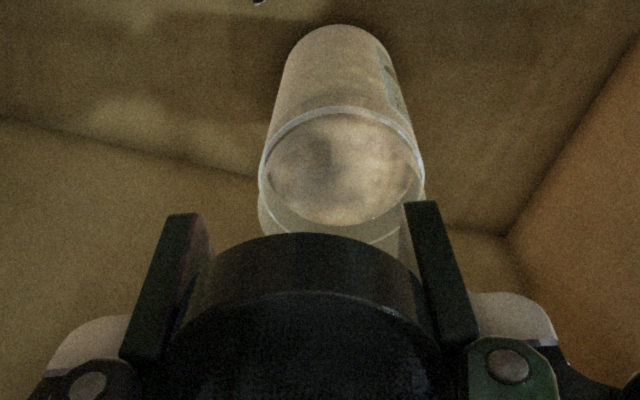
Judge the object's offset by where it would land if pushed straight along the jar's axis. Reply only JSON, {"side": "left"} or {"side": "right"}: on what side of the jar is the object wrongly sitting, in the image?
{"side": "left"}
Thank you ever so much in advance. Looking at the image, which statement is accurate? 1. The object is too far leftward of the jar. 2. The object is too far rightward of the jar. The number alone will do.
1
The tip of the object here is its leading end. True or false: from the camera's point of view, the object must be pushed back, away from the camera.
False
